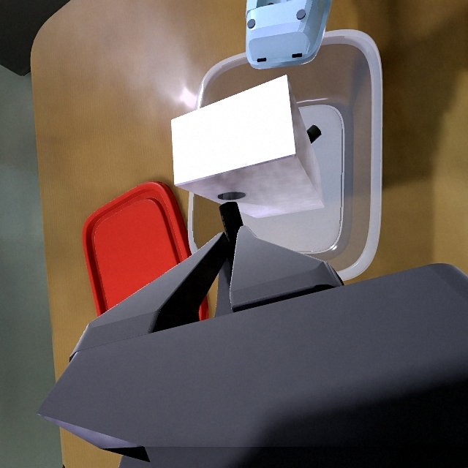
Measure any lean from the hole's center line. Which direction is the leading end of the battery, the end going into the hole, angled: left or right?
left
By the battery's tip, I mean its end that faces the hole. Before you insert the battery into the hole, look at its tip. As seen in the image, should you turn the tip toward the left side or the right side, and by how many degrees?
The right side, 10.9 degrees
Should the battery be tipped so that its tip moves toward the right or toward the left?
Its tip should move toward the right.
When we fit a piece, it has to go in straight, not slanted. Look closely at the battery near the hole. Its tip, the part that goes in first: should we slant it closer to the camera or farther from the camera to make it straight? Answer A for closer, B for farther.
A
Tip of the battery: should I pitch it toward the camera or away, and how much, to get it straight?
Toward, 5.2°
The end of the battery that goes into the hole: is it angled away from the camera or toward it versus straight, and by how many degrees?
Away from the camera, 5.2°
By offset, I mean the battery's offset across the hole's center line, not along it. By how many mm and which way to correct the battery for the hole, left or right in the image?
3 mm right
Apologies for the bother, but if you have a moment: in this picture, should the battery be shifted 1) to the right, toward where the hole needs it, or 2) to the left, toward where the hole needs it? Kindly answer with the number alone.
1
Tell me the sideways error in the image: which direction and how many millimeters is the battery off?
Left, 3 mm
